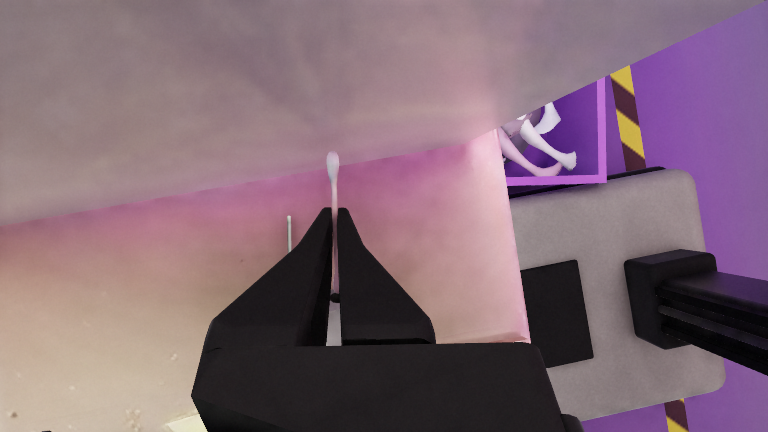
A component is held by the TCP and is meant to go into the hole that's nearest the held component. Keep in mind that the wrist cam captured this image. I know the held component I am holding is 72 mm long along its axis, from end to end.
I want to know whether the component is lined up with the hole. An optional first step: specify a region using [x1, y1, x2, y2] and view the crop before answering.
[280, 210, 380, 310]
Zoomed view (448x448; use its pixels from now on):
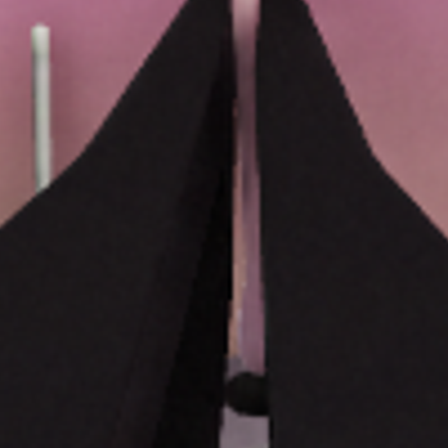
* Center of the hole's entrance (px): (260, 392)
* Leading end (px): (260, 367)
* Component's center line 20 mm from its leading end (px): (255, 229)
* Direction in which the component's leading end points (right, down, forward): [-0.04, 0.74, 0.67]

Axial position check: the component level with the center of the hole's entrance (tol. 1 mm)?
Yes
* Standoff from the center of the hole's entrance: 0.6 mm
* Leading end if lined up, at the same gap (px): (260, 387)
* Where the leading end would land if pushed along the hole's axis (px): (260, 372)
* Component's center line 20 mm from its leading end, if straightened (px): (256, 191)

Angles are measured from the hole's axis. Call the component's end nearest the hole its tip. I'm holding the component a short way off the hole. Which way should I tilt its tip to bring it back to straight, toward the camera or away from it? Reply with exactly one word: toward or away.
toward

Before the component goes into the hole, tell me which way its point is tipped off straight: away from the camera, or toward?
Away

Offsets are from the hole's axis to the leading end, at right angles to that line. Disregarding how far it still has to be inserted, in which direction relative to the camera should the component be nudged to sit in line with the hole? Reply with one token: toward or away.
toward

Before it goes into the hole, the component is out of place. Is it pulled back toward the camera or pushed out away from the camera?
Pushed out

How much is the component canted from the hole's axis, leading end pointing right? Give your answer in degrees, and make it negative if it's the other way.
1
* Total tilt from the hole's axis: 15°
